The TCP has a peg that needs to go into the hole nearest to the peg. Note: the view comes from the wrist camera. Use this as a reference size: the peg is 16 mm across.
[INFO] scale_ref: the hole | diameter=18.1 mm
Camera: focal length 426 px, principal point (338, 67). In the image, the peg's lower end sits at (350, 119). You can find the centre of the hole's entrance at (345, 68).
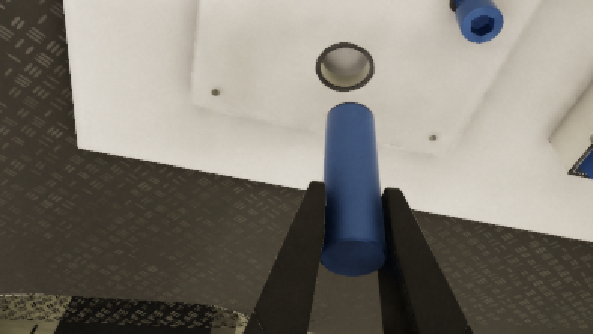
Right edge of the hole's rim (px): (369, 67)
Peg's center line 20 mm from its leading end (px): (351, 166)
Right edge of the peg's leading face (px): (374, 119)
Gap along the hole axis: 24.3 mm
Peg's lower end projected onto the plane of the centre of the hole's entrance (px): (348, 76)
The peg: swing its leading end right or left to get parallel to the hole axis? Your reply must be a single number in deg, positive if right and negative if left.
0
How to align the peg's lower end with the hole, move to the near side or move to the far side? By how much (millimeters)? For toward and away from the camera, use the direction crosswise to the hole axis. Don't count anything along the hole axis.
3.7 mm to the near side
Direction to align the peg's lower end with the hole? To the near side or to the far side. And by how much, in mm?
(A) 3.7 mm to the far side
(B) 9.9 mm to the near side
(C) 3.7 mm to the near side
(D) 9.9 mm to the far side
C
